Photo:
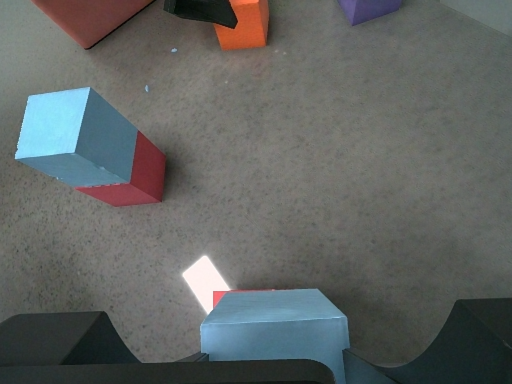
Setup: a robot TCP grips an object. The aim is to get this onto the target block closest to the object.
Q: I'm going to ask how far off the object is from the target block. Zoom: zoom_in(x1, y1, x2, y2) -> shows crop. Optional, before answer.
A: zoom_in(110, 104, 390, 384)
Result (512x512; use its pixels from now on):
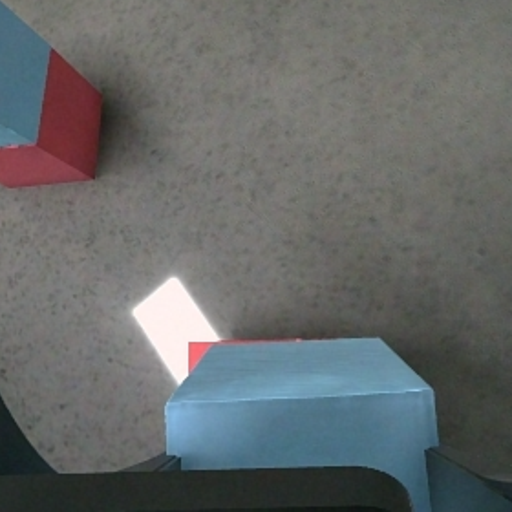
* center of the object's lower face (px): [298, 430]
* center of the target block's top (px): [260, 424]
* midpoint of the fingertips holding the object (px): [296, 445]
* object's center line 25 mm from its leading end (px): [301, 463]
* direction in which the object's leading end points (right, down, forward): [0.03, 0.16, 0.99]
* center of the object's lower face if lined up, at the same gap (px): [253, 430]
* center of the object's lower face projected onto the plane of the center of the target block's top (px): [302, 424]
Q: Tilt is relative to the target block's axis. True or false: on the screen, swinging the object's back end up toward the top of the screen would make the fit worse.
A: False
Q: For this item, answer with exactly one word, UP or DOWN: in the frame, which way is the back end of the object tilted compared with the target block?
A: DOWN
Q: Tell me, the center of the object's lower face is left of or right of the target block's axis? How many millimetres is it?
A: right, 16.0 mm
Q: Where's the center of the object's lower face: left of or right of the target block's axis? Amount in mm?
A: right, 16.0 mm
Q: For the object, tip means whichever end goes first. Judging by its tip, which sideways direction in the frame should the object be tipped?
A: Right
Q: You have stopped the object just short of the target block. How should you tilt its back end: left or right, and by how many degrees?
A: Left, 9°
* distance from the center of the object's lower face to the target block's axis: 16.0 mm
